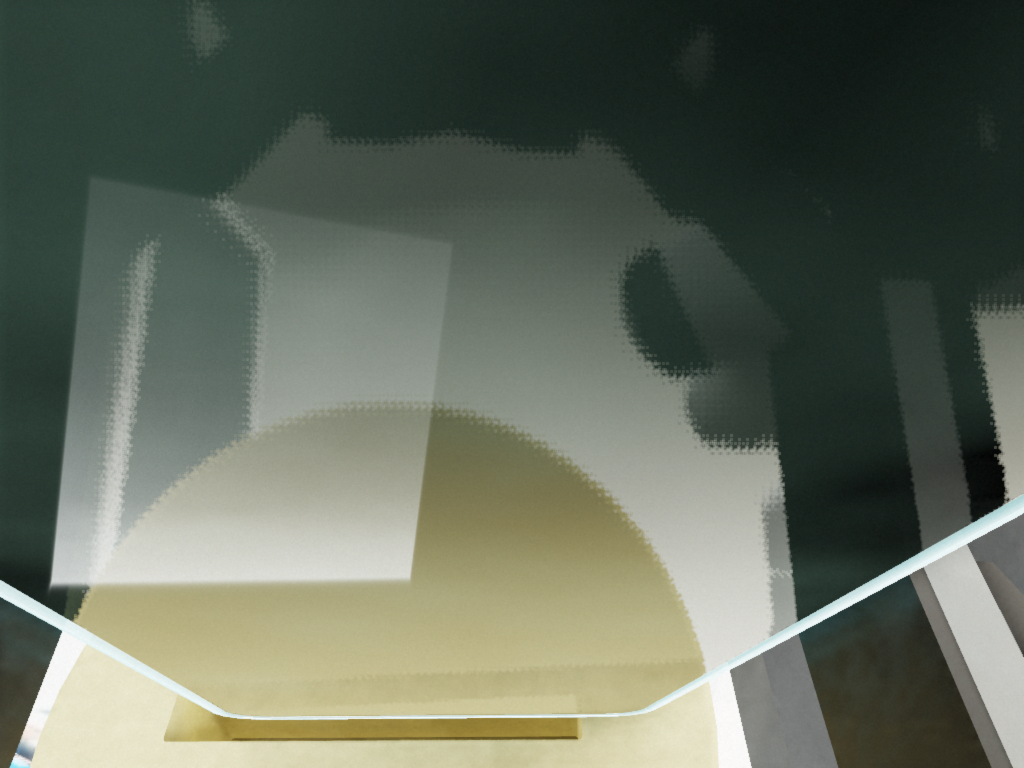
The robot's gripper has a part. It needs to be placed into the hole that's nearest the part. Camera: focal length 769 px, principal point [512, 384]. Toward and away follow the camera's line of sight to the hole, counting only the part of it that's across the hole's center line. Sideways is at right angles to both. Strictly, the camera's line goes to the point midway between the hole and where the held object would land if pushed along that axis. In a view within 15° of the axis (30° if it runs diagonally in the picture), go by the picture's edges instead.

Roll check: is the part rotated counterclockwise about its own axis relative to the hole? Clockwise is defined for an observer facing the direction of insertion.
Yes
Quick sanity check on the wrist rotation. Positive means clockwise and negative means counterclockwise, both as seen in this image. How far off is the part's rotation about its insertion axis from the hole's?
-2°
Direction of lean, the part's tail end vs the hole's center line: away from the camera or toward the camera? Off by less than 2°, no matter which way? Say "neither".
Toward
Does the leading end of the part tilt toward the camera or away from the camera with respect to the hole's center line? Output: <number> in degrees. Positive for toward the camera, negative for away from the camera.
-17
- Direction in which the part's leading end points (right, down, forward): [-0.09, 0.50, 0.86]
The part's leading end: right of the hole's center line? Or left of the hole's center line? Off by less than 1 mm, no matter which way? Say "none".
Right
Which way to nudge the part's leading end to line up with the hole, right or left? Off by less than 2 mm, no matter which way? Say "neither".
Left
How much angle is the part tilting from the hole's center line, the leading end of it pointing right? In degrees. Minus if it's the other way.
-1
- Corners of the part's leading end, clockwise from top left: [257, 662], [616, 662], [621, 717], [249, 720]
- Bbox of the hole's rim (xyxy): [162, 673, 582, 741]
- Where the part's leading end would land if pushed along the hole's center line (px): [443, 704]
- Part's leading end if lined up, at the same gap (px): [368, 693]
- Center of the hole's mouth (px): [374, 707]
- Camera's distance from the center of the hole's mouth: 16.2 cm
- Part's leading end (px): [440, 690]
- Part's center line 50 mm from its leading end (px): [445, 629]
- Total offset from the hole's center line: 13.3 mm
